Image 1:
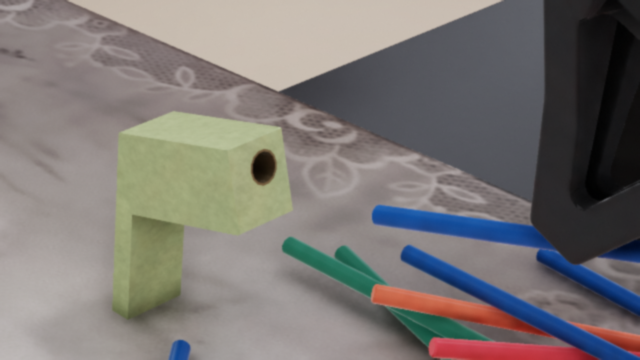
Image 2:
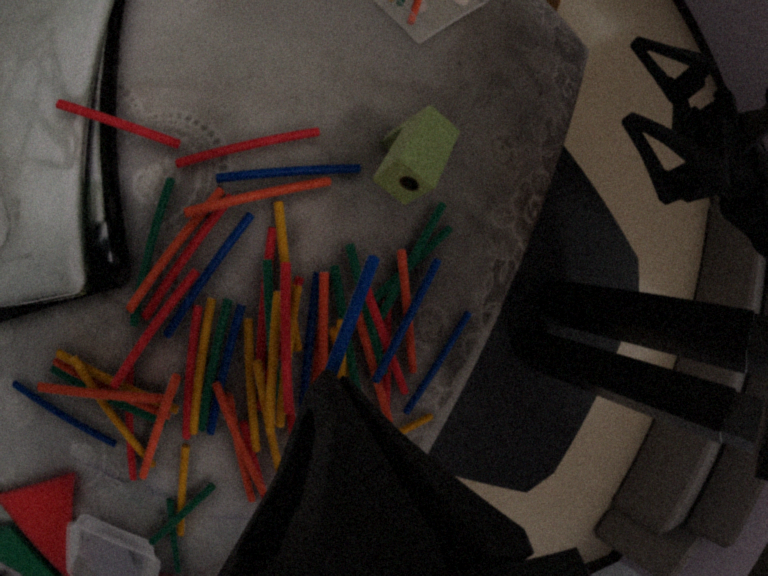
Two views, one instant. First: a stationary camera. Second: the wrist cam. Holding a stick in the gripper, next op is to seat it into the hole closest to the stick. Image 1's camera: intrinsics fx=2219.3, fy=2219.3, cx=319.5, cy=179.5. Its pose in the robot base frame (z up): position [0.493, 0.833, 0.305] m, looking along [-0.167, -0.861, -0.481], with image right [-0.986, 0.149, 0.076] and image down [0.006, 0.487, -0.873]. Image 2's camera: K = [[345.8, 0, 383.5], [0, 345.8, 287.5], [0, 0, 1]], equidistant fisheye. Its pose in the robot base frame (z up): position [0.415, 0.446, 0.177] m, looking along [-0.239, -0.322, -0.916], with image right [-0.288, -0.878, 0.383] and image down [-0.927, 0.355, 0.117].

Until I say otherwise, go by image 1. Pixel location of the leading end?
(376, 214)
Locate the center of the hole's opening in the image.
(263, 167)
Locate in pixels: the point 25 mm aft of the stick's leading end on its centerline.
(466, 227)
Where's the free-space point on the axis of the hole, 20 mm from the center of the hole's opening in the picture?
(324, 177)
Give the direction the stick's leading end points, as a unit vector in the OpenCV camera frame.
[-0.78, -0.10, 0.62]
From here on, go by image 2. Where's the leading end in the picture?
(374, 257)
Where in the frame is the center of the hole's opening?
(409, 183)
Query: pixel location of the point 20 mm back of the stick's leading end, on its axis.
(355, 305)
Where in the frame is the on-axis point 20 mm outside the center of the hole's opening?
(390, 221)
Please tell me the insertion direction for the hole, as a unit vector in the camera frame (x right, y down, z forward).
[0.39, -0.85, 0.36]
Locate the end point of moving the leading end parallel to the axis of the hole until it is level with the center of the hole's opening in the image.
(403, 196)
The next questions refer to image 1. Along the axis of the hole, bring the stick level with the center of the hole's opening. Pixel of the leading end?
(279, 197)
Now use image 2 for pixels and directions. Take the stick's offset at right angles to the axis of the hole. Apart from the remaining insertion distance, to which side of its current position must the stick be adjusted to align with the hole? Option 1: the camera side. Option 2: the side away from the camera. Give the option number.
1
